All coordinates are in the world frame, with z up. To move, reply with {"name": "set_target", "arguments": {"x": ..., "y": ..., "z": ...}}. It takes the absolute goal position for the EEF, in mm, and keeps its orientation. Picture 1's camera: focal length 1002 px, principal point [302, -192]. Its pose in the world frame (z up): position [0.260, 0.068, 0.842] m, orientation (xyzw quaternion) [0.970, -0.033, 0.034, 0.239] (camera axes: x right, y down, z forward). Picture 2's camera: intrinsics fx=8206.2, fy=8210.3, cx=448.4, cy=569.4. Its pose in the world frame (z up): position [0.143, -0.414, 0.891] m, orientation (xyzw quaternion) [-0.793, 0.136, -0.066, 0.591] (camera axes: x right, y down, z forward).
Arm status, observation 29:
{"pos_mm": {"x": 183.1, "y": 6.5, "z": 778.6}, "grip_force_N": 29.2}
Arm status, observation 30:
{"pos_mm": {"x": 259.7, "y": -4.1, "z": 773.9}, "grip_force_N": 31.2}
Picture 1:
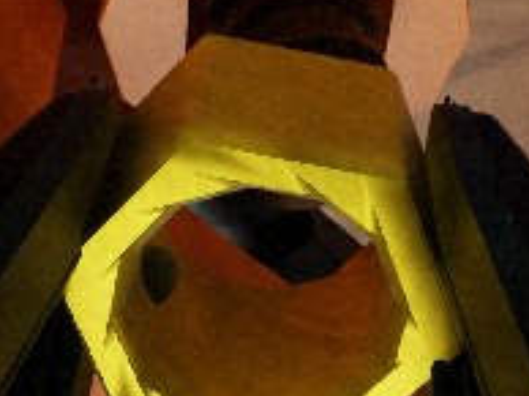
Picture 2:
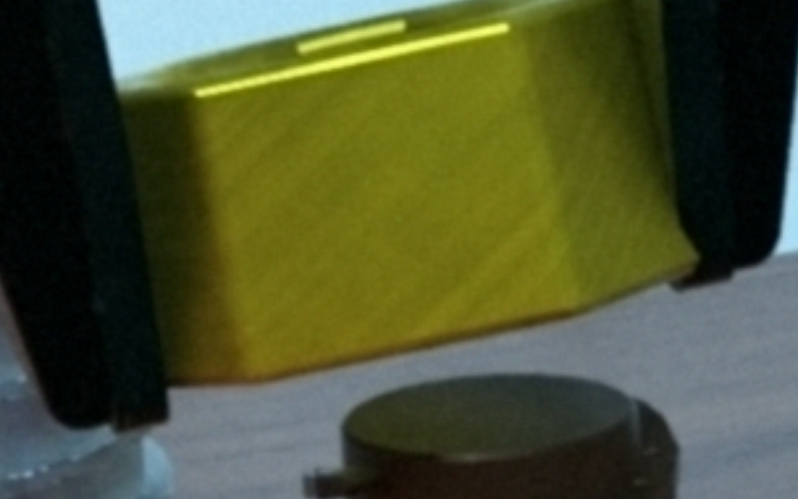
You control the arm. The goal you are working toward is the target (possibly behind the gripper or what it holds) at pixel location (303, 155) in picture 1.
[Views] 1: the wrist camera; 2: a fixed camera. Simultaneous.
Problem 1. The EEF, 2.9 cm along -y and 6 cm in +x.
{"name": "set_target", "arguments": {"x": 319.7, "y": -33.1, "z": 773.9}}

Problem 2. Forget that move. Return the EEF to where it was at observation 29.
{"name": "set_target", "arguments": {"x": 183.1, "y": 6.5, "z": 778.6}}
